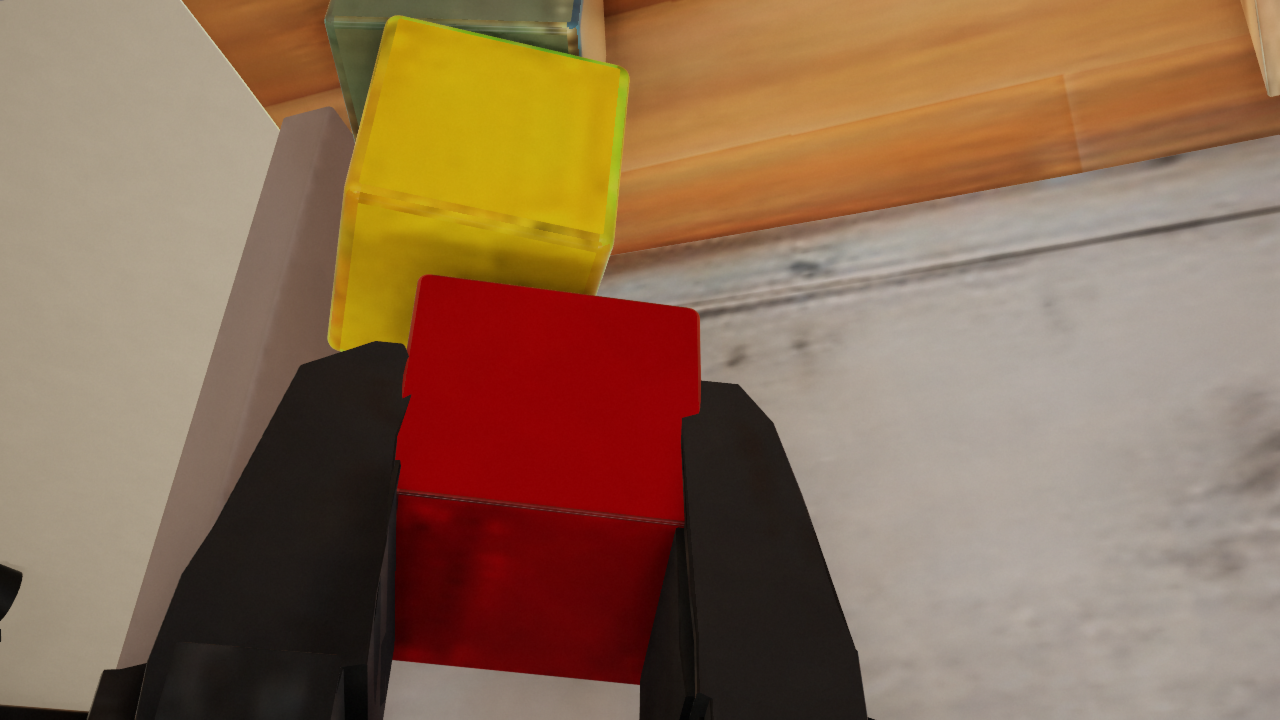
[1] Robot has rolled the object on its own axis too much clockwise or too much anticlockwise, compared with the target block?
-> anticlockwise
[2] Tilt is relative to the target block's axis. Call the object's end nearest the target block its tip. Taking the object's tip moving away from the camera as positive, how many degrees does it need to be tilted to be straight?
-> -7°
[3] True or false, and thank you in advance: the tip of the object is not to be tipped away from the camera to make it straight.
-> True
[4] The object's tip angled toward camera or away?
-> away
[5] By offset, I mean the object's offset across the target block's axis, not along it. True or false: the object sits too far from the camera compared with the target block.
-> True
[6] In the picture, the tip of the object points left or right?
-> left
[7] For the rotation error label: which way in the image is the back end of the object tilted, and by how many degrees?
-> Right, 2°
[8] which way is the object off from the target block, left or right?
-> right
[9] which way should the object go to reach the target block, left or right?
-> left
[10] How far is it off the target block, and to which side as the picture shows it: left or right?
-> 10.4 mm to the right
